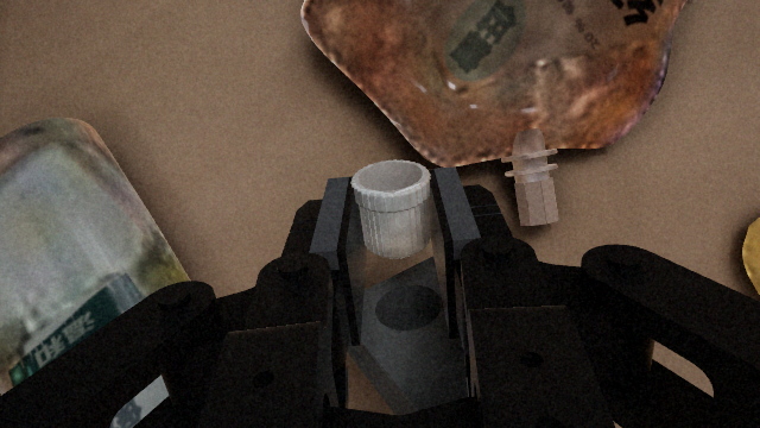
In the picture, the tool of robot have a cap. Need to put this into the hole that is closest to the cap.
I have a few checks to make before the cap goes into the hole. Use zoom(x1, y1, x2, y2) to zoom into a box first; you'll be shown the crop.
zoom(290, 100, 580, 390)
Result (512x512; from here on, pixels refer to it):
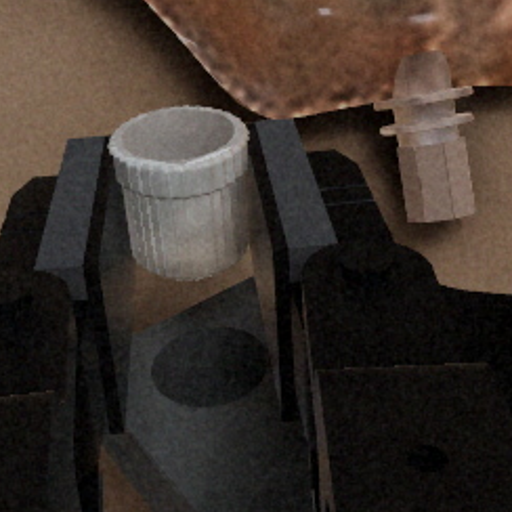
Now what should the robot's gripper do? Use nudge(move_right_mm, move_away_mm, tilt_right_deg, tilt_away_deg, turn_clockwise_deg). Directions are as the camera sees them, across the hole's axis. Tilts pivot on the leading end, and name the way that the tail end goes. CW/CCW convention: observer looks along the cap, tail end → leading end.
nudge(-0.4, -1.7, -4, -1, 0)
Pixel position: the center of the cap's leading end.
x=190, y=251
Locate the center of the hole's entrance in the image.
x=209, y=364
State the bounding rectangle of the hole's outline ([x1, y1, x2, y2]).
[151, 326, 268, 407]
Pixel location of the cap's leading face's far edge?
x=184, y=221
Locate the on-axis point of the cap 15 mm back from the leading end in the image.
x=180, y=153
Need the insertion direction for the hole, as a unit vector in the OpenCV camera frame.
[0.17, 0.85, 0.50]
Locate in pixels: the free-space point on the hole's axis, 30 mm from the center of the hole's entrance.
x=175, y=188
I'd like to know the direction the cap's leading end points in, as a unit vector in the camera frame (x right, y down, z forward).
[0.10, 0.87, 0.49]
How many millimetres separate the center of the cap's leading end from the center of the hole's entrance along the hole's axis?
18.9 mm
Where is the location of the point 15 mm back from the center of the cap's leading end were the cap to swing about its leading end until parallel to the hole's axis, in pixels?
x=172, y=155
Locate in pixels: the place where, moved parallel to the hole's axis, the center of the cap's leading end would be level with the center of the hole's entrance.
x=210, y=356
